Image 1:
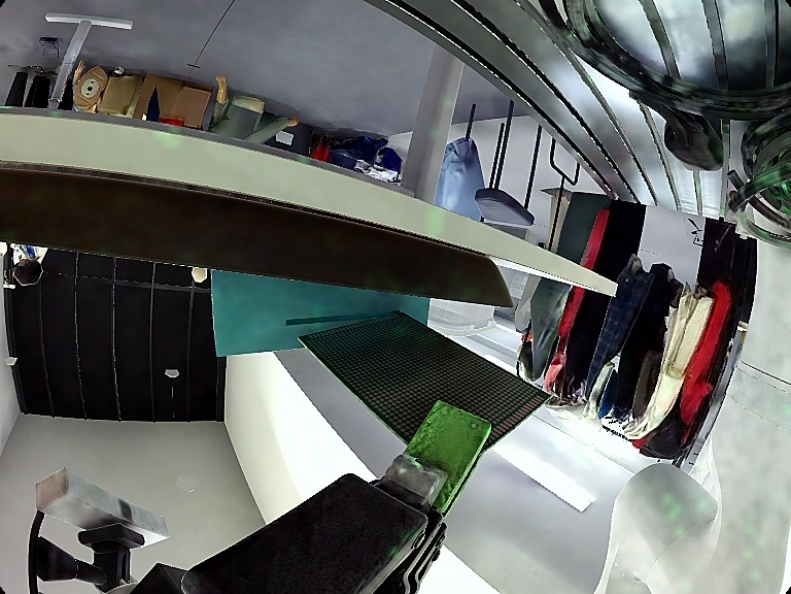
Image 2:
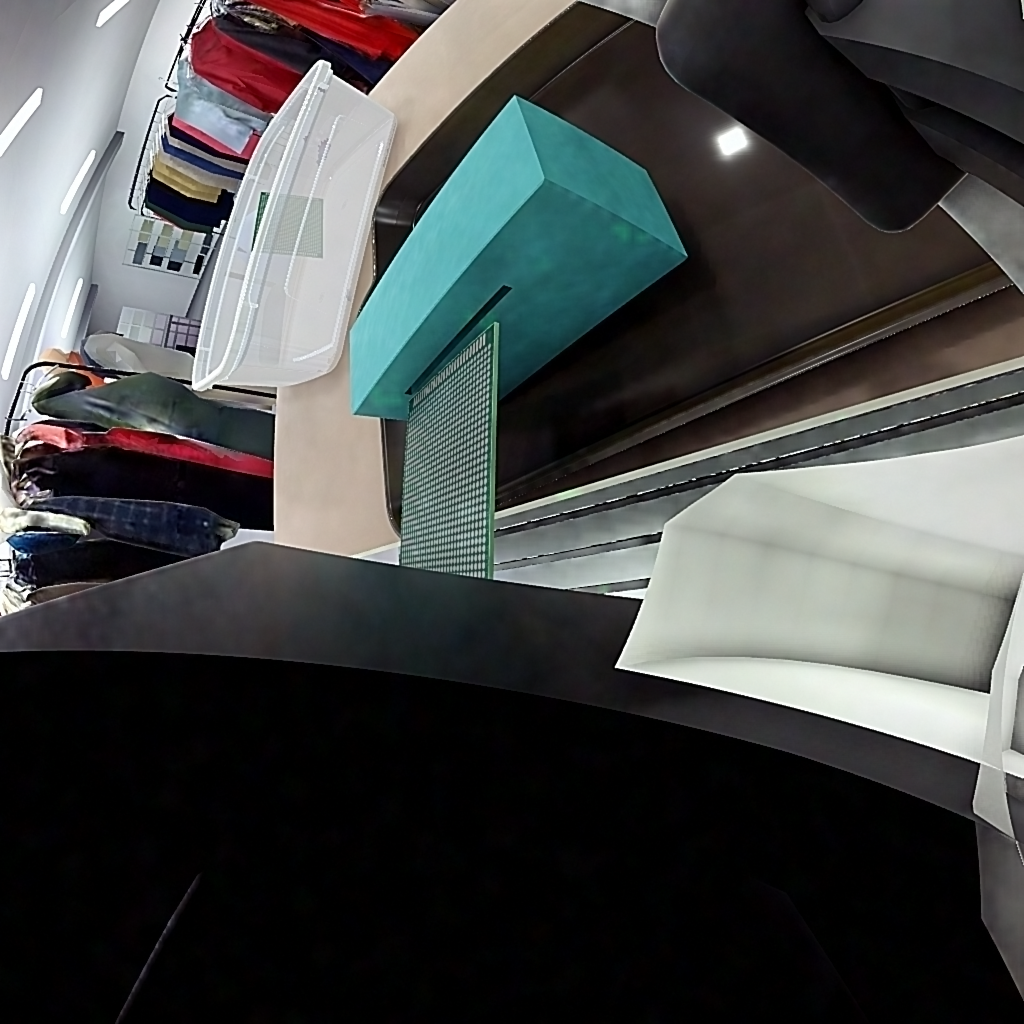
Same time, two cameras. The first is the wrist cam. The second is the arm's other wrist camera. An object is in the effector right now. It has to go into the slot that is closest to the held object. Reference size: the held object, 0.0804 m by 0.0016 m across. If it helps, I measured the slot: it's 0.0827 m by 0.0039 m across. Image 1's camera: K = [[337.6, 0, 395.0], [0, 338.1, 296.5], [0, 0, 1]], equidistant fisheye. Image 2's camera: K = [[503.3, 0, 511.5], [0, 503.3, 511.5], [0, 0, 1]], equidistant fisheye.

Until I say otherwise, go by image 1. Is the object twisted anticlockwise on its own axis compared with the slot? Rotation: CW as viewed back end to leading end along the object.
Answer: yes

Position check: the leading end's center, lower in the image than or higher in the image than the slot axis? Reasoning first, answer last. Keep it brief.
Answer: Leading end at [354, 324], slot at [346, 317]
Gap along the axis ≈ 9.0 mm
Pushed straight in, it lands at [348, 320]
Its miss has a component of 2.9 px toward the bottom of the picture
Scale that way ≈ 1.41 px/mm
Offset = 2.9 / 1.41 = 2.1 mm
=> lower

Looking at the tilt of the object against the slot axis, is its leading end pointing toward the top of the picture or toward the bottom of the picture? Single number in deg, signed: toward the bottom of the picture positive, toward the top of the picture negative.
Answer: -7

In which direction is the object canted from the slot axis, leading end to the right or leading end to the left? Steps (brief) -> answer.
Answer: Leading end at [354, 324]
50 mm back along its center line: [404, 360]
If it were straight, that would be at [394, 354]
The difference has a component of 11.7 px to the right
At about 1.66 px/mm, that's 11.7 / 1.66 = 7.0 mm
Its back end leans asin(7.0 / 50) = 8° that way, so its leading end points to the left
=> left

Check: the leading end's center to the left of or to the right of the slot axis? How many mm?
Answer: 1.5 mm right
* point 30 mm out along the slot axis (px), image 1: [366, 333]
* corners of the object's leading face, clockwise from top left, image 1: [297, 336], [402, 311], [401, 313], [297, 339]
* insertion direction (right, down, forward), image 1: [-0.52, -0.25, 0.82]
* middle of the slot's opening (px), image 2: [450, 347]
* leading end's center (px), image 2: [446, 367]
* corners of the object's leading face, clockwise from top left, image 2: [409, 400], [494, 321], [498, 322], [412, 400]
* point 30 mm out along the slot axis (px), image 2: [458, 412]
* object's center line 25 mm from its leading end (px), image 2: [442, 426]
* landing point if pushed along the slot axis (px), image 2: [444, 348]

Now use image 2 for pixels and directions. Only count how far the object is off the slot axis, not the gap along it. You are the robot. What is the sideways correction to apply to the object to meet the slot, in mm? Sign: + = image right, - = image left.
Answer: +2.5 mm

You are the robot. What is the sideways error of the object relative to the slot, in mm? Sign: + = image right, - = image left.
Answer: -2.5 mm

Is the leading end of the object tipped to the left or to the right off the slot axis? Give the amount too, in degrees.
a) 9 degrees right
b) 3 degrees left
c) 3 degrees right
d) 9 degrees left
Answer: a
